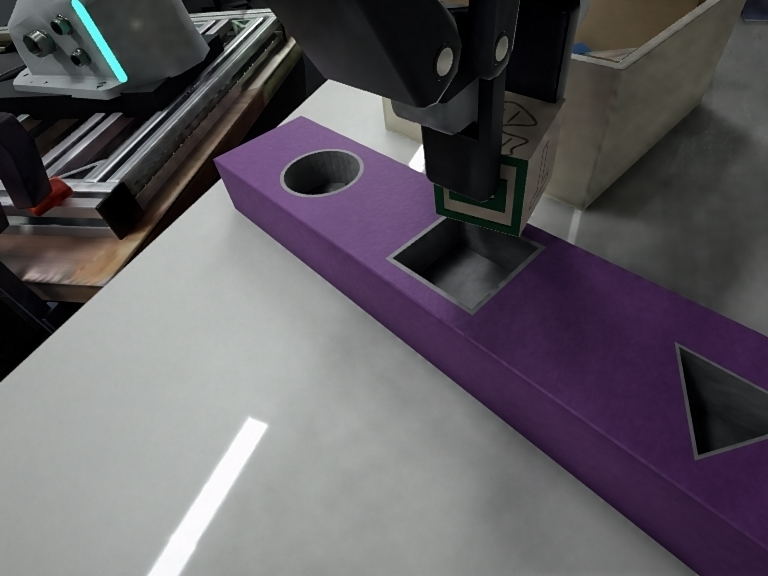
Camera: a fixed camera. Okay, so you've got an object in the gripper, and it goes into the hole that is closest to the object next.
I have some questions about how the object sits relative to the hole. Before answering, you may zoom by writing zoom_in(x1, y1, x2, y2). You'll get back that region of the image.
zoom_in(300, 100, 630, 430)
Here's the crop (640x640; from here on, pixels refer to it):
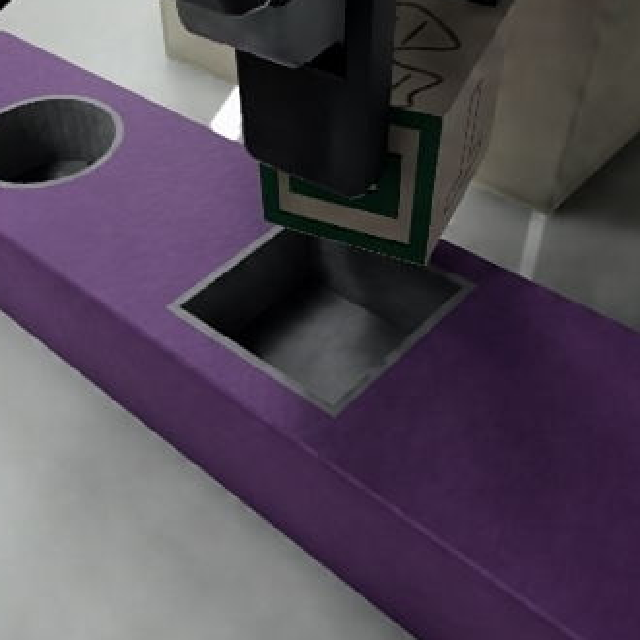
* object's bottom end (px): (375, 186)
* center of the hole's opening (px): (319, 296)
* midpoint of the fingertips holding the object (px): (373, 111)
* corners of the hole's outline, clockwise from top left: (179, 306), (309, 209), (463, 286), (331, 406)
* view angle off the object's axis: 48.5 deg
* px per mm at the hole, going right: 5.8
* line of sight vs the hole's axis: 46.4 deg
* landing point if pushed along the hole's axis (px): (370, 235)
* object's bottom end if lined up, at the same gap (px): (321, 248)
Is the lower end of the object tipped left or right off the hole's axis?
right
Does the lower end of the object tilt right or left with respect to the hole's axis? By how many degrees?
right, 2.2 deg
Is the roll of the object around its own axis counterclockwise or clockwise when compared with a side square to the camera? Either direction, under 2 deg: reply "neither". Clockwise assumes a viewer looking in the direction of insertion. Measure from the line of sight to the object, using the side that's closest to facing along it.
clockwise
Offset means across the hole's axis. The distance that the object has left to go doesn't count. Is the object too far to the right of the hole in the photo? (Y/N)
Y
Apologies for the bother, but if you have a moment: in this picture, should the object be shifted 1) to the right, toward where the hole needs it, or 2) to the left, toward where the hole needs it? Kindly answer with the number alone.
2
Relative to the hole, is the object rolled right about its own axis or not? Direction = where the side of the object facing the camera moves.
yes
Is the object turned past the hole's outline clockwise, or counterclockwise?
counterclockwise
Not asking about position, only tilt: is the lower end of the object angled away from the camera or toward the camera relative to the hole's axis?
away
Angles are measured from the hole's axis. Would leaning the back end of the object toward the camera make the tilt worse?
Yes
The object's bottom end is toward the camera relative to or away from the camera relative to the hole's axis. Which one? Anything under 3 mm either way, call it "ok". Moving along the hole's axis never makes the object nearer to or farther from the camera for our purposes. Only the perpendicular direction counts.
away
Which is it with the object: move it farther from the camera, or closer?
Move it closer to the camera, 17.3 mm.
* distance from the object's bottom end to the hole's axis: 19.2 mm
